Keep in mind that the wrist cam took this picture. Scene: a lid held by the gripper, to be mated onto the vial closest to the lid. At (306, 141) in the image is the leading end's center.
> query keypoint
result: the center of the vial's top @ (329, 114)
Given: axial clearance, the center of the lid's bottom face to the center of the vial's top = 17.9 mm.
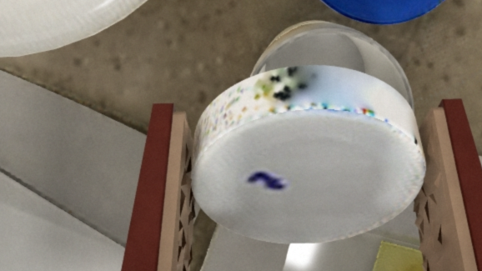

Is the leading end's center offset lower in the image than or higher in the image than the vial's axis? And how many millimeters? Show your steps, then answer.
Leading end at (306, 141), vial at (329, 114)
Gap along the axis ≈ 17.9 mm
Pushed straight on, it lands at (302, 117)
Its miss has a component of 3.2 px toward the bottom of the picture
Scale that way ≈ 4.39 px/mm
Offset = 3.2 / 4.39 = 0.7 mm
So: 0.7 mm lower
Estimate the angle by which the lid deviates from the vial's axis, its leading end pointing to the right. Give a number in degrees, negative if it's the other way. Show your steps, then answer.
Leading end at (306, 141)
10 mm back along its center line: (309, 187)
If it were straight, that would be at (309, 158)
The difference has a component of 1.1 px to the right
At about 5.61 px/mm, that's 1.1 / 5.61 = 0.2 mm
Its rear end leans asin(0.2 / 10) = 1° that way, so its leading end points to the left
So: -1
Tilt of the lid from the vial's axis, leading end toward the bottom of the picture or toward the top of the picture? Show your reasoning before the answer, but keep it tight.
Leading end at (306, 141)
10 mm back along its center line: (309, 187)
If it were straight, that would be at (309, 158)
The difference has a component of 32.4 px toward the bottom of the picture
At about 5.51 px/mm, that's 32.4 / 5.51 = 5.9 mm
Its rear end leans asin(5.9 / 10) = 36° that way, so its leading end points toward the top of the picture
So: Up
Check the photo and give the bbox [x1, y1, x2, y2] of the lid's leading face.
[194, 63, 416, 202]
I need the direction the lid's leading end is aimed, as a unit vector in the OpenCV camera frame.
[-0.06, -0.64, 0.77]
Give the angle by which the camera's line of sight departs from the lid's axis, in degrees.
53
